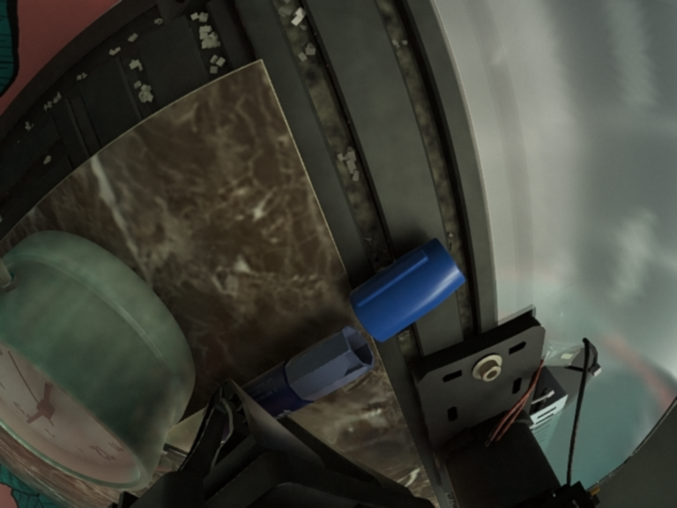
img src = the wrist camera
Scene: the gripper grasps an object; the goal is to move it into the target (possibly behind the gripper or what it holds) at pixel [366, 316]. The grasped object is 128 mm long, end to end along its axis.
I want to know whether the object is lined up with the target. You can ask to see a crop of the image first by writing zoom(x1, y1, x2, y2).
zoom(190, 260, 420, 490)
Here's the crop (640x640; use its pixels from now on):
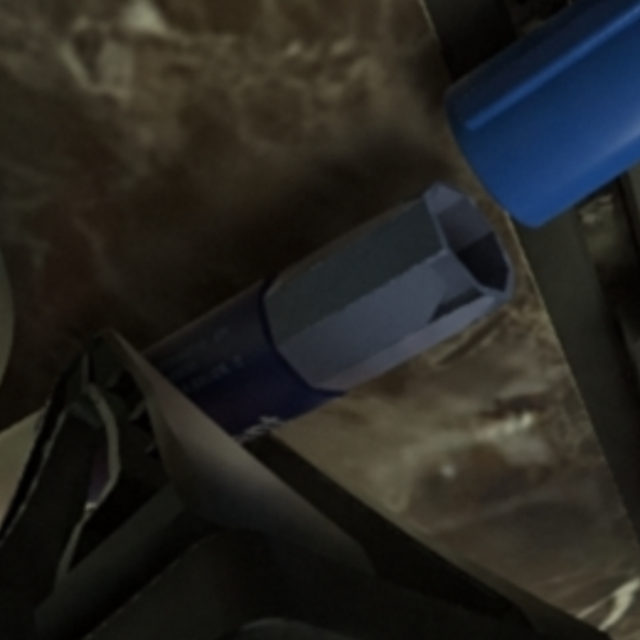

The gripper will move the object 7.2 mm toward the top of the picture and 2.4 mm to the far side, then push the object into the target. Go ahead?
Yes. It's already straight, so go ahead.

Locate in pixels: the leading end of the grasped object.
(472, 238)

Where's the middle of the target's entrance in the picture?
(492, 157)

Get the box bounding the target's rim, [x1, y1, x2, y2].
[446, 94, 537, 222]

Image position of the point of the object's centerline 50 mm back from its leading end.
(203, 389)

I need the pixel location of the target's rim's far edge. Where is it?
(510, 148)

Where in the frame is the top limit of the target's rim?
(451, 93)

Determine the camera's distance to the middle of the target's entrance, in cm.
10.9 cm

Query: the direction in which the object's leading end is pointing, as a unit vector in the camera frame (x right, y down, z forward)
[0.77, -0.58, -0.26]

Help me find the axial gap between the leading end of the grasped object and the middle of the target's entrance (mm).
7.2 mm

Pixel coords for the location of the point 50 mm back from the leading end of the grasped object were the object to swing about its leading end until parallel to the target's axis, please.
(198, 392)

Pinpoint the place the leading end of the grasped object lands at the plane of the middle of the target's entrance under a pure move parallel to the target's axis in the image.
(519, 208)
